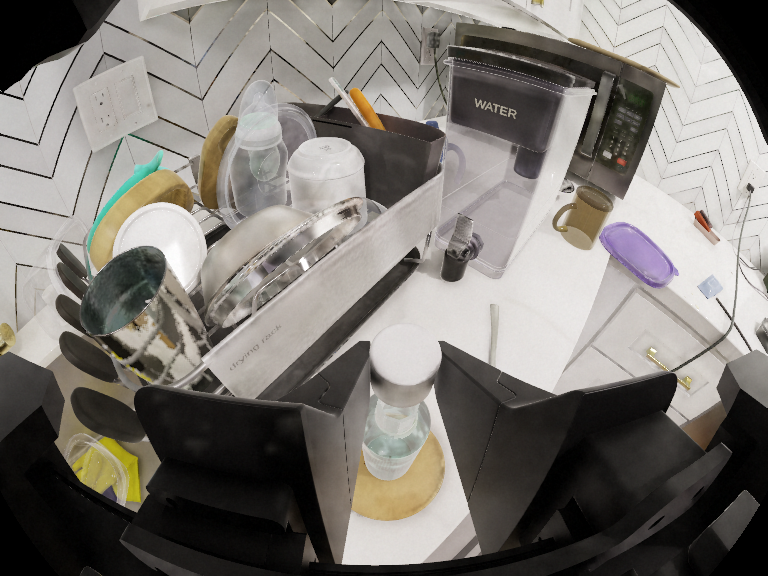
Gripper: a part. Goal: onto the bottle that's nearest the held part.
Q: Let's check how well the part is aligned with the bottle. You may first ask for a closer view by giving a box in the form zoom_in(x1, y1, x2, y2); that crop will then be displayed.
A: zoom_in(320, 340, 460, 480)
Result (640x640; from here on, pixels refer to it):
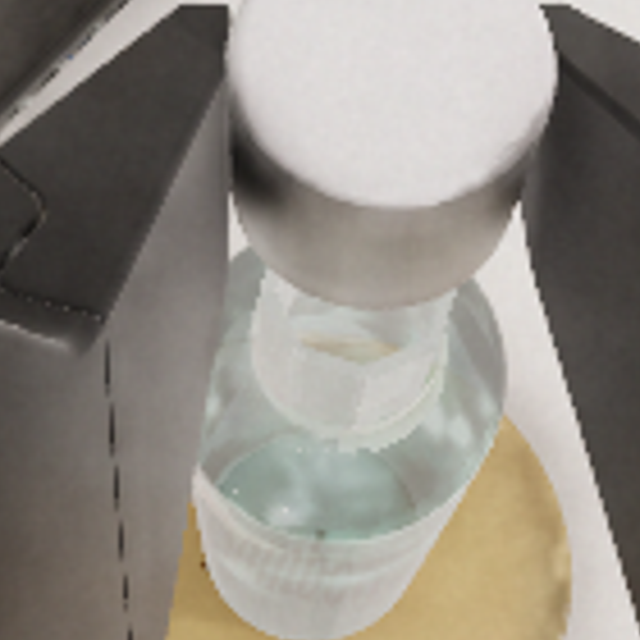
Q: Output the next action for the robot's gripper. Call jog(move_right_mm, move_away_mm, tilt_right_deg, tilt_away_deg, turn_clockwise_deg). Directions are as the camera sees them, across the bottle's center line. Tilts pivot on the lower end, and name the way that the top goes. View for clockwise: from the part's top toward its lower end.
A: jog(0.5, -3.0, 0, 1, 0)
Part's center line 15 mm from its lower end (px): [387, 92]
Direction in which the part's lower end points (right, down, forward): [-0.01, 0.66, 0.75]
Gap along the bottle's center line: 17 mm
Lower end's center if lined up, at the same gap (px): [374, 212]
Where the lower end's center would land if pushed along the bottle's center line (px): [360, 255]
